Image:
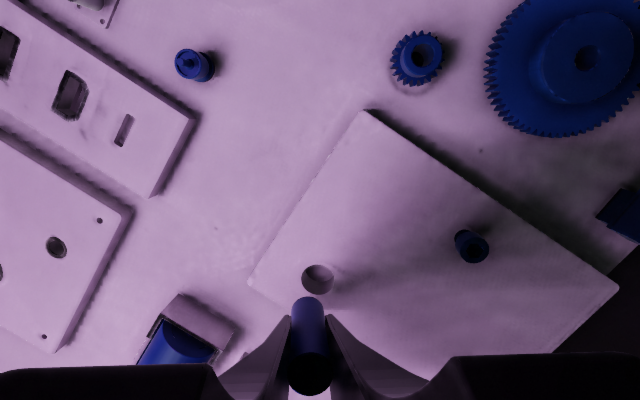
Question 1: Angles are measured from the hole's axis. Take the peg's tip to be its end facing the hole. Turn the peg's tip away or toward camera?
toward

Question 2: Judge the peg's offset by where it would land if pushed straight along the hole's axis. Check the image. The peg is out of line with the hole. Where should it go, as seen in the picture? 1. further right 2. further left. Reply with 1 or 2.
1

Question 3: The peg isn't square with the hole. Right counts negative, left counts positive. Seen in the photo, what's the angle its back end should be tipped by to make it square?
6°

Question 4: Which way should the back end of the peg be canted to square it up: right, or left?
It should be canted left.

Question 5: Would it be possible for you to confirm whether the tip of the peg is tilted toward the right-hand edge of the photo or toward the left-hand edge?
It is tilted toward the left-hand edge.

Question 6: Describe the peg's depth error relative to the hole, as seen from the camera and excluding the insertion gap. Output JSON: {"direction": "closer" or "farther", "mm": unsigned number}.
{"direction": "farther", "mm": 9.2}

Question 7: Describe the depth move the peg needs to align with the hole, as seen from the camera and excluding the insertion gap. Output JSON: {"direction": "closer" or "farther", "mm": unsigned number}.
{"direction": "closer", "mm": 9.2}
